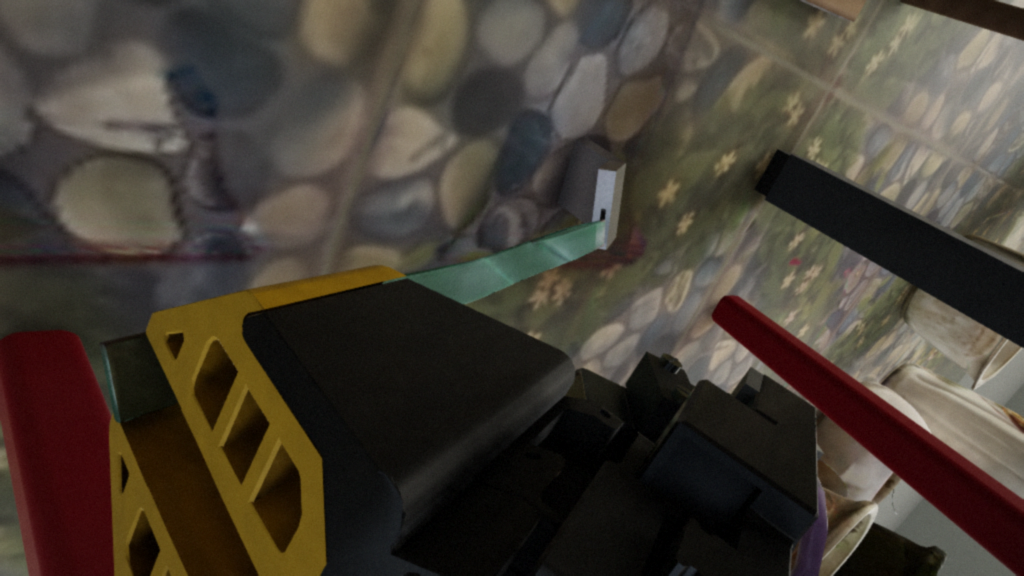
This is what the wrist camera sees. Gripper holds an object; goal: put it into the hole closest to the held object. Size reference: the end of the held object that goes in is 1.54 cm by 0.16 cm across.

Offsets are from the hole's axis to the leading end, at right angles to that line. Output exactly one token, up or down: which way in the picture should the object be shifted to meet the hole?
up
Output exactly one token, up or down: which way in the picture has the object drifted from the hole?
down
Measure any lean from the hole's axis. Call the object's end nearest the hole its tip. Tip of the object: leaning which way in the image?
Right
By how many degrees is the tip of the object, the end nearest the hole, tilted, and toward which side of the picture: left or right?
5° to the right
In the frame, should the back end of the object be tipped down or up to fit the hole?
down
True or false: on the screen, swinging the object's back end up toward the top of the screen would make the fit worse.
True
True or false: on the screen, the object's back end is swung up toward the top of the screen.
True
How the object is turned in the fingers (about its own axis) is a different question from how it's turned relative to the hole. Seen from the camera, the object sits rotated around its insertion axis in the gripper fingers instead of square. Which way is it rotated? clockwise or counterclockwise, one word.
counterclockwise
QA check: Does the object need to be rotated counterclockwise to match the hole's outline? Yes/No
No
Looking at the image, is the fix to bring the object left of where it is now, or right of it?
The fix is to bring it left.
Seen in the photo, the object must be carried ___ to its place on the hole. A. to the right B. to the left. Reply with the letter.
B
